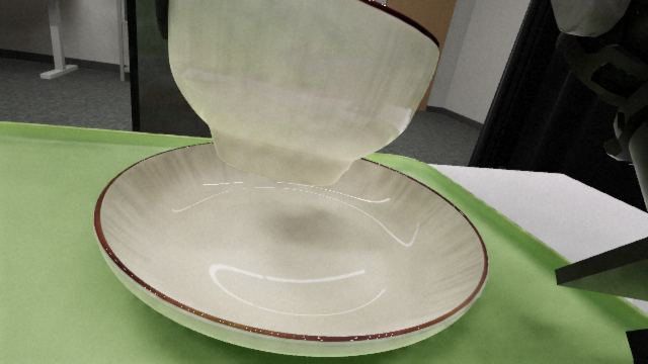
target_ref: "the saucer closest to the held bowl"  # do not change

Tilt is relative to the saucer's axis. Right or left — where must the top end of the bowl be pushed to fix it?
It must be pushed to the left.
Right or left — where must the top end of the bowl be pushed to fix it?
It must be pushed to the left.
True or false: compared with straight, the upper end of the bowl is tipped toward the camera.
False
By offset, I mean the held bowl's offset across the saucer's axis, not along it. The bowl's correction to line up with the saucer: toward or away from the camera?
Away
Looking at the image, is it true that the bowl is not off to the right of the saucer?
Yes
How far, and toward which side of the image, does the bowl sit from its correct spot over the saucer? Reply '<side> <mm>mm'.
left 14.6mm
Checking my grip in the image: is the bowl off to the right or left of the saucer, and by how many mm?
Left, 14.6 mm
